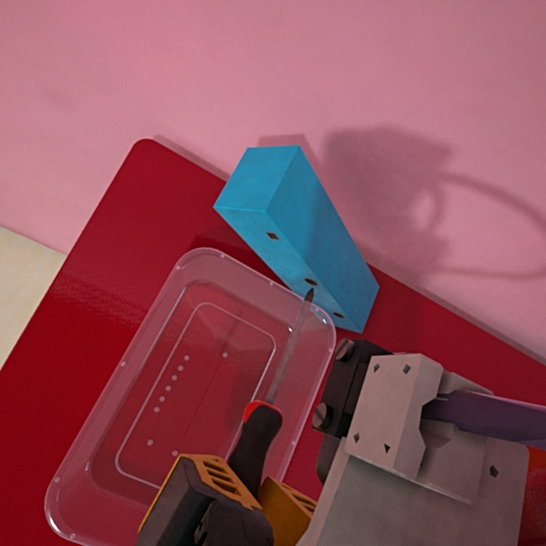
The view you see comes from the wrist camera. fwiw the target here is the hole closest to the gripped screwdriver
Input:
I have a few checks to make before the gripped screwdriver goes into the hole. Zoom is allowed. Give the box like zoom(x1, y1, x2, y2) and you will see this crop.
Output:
zoom(260, 250, 360, 350)
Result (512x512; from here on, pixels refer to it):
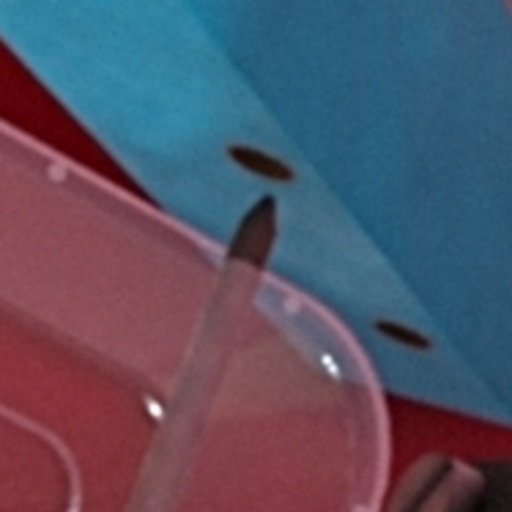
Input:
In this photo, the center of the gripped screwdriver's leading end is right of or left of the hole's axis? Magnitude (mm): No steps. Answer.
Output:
right, 2.5 mm
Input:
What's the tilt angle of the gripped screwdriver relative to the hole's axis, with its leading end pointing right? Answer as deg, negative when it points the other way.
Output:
-2
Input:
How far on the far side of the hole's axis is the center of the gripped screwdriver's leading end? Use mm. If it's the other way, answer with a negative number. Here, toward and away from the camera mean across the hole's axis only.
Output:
-7.9
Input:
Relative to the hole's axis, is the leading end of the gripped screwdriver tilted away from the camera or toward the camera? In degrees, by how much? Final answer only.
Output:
away, 3 degrees
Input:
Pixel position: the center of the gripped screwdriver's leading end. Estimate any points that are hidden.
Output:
[270, 196]
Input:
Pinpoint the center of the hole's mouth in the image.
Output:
[260, 163]
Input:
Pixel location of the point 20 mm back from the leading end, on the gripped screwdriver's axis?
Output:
[208, 356]
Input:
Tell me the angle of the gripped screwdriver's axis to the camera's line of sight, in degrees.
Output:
68 degrees
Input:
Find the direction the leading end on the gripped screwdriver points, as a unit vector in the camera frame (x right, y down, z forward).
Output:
[0.37, -0.85, 0.37]
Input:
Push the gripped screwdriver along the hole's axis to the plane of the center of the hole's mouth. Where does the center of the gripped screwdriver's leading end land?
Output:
[289, 151]
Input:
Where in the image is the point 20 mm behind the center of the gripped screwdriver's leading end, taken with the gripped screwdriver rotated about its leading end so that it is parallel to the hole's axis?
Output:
[200, 355]
